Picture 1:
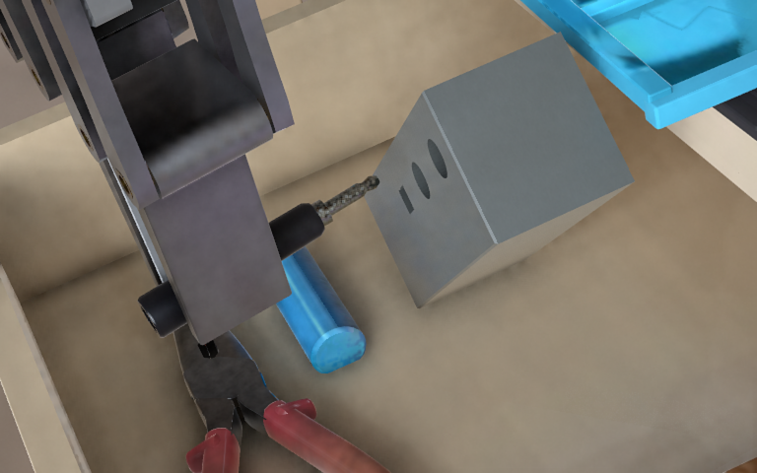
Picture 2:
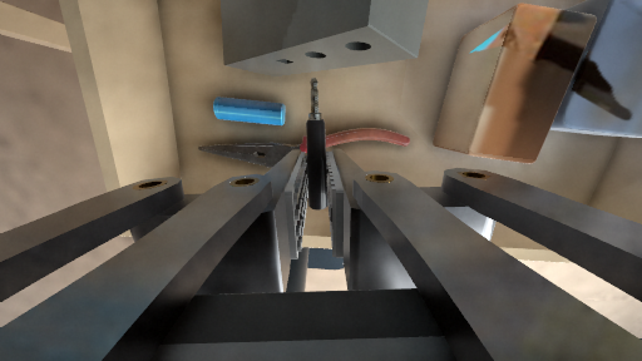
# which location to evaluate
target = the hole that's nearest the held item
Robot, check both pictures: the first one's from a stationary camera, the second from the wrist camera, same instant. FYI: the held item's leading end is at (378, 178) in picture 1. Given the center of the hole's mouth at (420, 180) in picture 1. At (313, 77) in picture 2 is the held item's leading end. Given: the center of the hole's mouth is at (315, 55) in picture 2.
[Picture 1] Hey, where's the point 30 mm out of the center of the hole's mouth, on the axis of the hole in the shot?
(305, 231)
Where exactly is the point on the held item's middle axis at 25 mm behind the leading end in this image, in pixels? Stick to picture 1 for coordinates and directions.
(287, 234)
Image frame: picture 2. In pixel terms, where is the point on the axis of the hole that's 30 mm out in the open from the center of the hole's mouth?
(311, 125)
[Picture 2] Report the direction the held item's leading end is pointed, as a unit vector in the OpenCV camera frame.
[-0.03, -0.93, -0.37]
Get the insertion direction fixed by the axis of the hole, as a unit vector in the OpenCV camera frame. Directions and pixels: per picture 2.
[0.08, -0.95, -0.29]
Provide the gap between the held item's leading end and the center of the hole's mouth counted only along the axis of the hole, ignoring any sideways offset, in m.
0.0099
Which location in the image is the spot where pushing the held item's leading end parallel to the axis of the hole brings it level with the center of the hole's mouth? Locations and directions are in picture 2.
(315, 51)
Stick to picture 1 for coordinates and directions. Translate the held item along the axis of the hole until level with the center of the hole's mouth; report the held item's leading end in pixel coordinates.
(416, 161)
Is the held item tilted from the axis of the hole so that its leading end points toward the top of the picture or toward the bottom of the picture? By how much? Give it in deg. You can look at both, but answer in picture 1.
7° up
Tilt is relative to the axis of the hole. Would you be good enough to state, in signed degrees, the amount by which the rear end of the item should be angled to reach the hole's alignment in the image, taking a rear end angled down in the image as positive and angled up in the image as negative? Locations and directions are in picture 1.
-7°
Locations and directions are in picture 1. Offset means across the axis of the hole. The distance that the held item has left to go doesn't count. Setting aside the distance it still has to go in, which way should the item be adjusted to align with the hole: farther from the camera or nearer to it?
Farther
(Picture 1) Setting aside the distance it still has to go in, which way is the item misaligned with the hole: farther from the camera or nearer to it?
Nearer
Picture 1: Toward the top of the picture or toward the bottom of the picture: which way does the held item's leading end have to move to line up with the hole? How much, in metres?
0.0044 m down
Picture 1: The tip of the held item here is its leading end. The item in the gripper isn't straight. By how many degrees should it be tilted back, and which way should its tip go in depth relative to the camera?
2°, tip toward the camera
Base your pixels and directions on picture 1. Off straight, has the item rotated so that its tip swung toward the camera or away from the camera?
Away from the camera
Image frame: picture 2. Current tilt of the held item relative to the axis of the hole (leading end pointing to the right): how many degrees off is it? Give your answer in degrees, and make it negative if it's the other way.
-6
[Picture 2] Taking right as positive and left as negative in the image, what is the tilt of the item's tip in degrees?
-6°
